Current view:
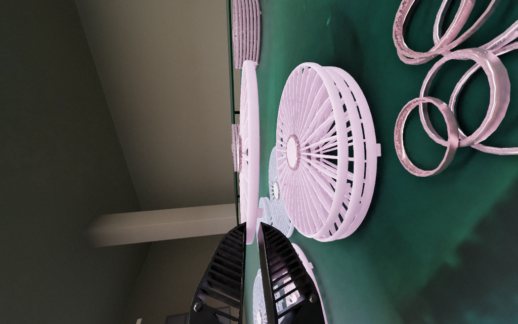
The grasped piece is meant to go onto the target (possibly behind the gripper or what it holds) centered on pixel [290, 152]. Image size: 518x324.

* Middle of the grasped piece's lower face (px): (252,153)
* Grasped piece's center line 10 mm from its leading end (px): (240,153)
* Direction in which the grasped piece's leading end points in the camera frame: [0.99, 0.00, 0.13]
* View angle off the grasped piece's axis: 85°
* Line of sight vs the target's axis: 72°
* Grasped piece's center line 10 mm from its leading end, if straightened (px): (240,154)
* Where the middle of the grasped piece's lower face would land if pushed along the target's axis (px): (290,152)

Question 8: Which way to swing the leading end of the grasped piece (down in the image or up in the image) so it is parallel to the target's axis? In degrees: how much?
Up, 3°

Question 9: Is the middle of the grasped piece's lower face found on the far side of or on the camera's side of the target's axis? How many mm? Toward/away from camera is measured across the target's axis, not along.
Unclear from this view: probably between 5 mm to the camera's side and 7 mm to the far side. A closer look or another angle would help.

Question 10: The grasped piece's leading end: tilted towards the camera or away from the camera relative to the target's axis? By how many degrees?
Towards, 1°
